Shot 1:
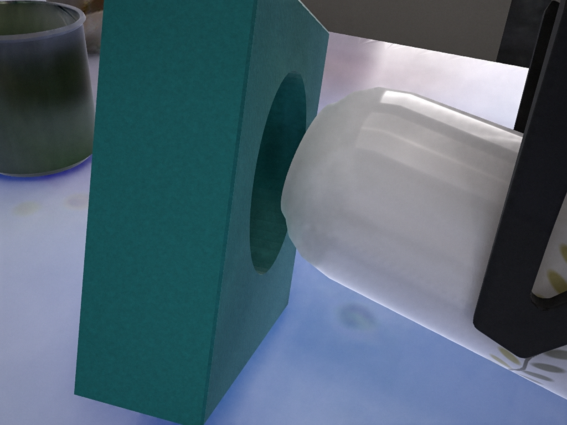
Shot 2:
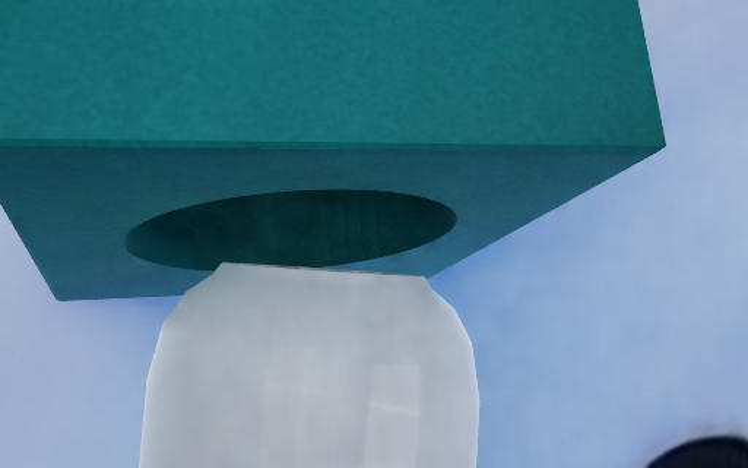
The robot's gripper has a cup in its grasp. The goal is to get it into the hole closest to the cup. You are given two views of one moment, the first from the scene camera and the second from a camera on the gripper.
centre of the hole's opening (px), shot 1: (281, 174)
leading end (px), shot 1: (309, 160)
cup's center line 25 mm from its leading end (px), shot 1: (382, 192)
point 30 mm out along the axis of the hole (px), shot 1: (377, 190)
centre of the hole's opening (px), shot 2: (294, 238)
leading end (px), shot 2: (323, 269)
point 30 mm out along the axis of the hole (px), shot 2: (306, 394)
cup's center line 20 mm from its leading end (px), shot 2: (316, 375)
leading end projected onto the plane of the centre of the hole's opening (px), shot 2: (320, 231)
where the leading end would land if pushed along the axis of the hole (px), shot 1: (287, 156)
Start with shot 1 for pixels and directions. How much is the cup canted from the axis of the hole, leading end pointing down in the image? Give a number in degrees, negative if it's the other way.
-14.0
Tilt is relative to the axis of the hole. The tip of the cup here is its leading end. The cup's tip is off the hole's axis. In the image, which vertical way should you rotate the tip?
Down
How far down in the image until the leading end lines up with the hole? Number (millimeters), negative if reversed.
6
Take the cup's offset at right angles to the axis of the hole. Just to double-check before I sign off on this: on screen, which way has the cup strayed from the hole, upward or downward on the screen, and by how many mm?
Upward, 6 mm
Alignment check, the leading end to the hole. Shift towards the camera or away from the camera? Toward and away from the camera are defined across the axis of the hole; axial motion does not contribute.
towards
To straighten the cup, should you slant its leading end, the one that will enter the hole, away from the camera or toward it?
toward
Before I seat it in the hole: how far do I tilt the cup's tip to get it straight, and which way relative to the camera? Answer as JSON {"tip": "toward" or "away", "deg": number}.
{"tip": "toward", "deg": 4.4}
